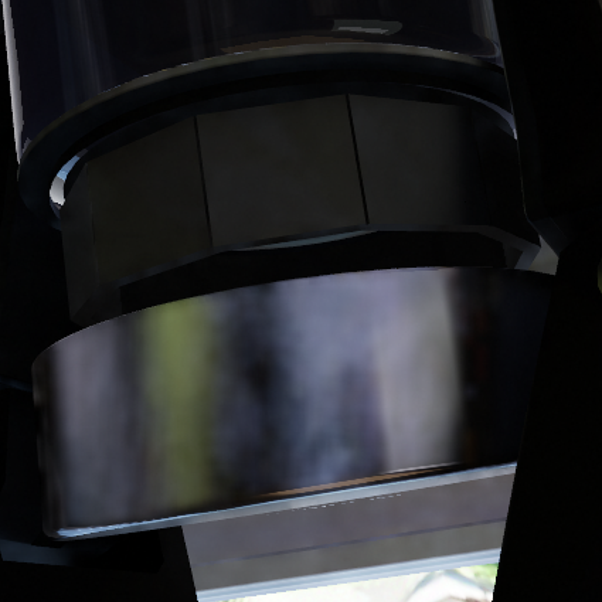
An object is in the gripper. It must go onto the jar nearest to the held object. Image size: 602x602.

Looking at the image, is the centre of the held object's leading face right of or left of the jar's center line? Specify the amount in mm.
0 mm
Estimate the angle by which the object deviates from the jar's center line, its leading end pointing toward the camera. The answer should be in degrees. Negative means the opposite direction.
-1
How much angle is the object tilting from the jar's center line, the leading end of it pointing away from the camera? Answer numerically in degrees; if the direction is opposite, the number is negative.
1
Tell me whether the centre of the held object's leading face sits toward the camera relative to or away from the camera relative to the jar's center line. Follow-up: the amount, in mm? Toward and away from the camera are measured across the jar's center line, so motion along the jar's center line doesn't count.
0 mm
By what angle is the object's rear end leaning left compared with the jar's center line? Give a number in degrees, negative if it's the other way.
1
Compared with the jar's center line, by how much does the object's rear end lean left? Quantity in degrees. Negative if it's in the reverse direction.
1
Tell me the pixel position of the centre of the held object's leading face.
[320, 343]
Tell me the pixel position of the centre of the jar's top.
[315, 297]
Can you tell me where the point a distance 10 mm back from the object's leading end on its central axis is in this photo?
[337, 466]
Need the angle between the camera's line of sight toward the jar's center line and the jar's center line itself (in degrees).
77
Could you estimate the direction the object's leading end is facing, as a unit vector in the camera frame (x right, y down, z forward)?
[-0.15, -0.97, 0.19]
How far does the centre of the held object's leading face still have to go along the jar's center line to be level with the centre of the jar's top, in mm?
4 mm
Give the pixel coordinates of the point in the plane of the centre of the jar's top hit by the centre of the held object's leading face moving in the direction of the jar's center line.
[313, 297]
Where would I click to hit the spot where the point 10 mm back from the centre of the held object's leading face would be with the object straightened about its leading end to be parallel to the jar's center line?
[338, 466]
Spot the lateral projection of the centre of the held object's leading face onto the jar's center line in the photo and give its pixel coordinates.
[321, 343]
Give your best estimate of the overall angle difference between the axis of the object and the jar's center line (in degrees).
1
